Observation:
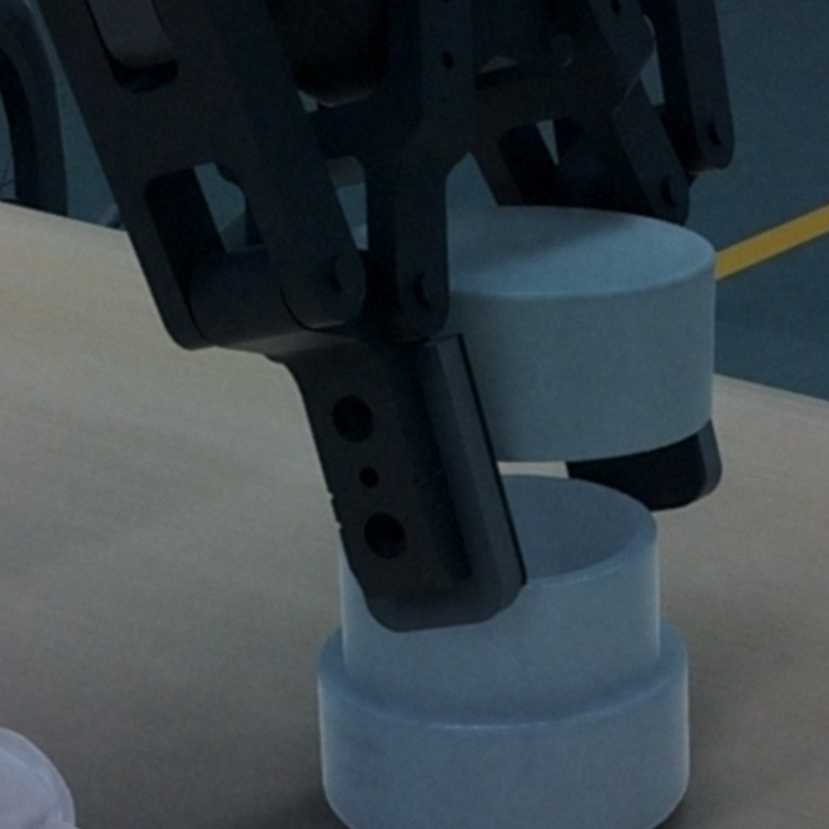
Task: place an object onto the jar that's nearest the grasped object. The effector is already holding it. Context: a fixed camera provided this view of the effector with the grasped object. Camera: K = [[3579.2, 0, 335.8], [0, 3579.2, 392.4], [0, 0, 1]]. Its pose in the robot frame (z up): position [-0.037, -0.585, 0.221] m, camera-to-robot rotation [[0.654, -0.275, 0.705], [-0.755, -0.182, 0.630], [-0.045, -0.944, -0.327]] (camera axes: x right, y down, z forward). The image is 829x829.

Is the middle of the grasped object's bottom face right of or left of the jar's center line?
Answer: Right
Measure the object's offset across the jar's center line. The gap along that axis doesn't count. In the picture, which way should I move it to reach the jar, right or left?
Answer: left
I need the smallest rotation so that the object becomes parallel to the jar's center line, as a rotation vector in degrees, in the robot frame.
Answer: [1, -4, 0]
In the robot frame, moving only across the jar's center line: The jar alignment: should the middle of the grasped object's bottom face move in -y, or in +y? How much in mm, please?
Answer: 3.8 mm -y
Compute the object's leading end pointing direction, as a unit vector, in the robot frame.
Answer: [-0.07, -0.01, -1.00]
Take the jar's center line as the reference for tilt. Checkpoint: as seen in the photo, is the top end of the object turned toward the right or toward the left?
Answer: right
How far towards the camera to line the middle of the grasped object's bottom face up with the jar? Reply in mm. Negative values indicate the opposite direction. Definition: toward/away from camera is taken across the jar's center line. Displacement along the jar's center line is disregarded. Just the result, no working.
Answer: 10.6
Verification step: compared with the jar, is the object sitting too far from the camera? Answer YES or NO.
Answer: YES
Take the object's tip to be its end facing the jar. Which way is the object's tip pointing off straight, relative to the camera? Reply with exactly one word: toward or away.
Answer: toward
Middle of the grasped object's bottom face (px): (520, 408)
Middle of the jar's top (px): (497, 528)
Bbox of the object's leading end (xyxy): [329, 358, 712, 462]
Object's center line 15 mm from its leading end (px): (521, 303)
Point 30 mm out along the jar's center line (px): (490, 322)
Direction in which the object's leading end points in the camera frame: [0.01, 0.96, 0.27]
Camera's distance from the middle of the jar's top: 49.5 cm
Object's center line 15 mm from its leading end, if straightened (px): (517, 305)
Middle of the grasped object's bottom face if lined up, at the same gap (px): (494, 434)
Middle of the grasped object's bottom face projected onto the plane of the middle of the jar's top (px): (523, 500)
